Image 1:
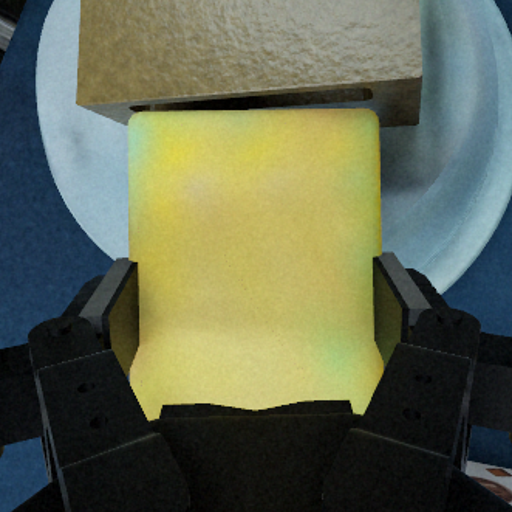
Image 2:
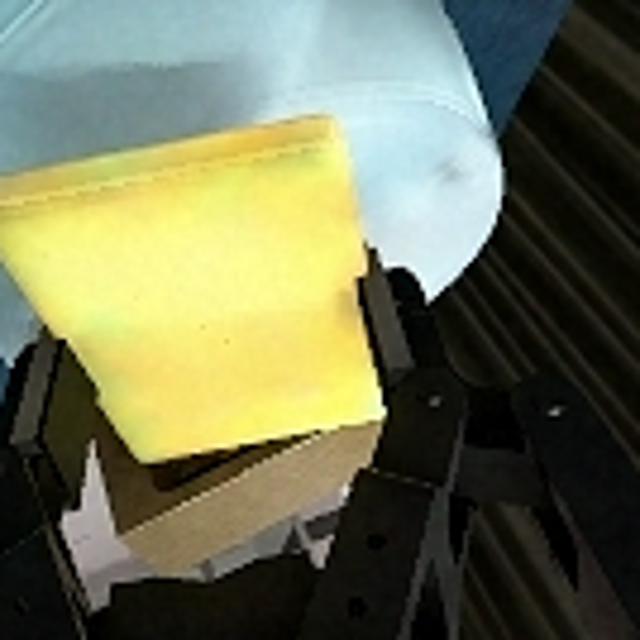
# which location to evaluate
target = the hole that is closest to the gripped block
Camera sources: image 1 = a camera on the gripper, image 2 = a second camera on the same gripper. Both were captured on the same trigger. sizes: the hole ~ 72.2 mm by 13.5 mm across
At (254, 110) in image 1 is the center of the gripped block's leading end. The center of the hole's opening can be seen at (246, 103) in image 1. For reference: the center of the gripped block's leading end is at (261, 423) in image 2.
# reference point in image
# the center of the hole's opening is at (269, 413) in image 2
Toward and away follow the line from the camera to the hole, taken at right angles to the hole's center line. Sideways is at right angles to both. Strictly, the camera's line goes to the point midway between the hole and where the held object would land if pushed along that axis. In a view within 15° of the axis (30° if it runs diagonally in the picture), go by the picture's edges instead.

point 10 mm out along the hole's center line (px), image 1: (246, 136)
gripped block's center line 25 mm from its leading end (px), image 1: (255, 198)
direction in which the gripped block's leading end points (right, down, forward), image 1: [-0.01, -1.00, 0.01]
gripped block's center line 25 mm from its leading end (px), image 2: (242, 376)
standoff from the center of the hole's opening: 3.0 mm
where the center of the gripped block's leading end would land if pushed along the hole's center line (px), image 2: (263, 427)
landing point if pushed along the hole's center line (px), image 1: (254, 100)
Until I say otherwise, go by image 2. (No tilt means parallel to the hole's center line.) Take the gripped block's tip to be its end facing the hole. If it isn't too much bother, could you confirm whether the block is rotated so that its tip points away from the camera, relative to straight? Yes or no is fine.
No
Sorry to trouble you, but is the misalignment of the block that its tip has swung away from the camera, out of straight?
No
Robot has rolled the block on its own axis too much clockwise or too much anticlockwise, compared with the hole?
clockwise
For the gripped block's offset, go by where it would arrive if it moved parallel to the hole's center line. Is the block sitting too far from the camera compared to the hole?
No
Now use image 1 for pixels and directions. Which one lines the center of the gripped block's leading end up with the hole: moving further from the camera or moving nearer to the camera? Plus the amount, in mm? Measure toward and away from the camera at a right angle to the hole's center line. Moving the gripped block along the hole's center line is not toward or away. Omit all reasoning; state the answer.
3.4 mm further
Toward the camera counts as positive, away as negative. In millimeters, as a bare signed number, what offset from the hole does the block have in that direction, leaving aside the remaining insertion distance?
3.4
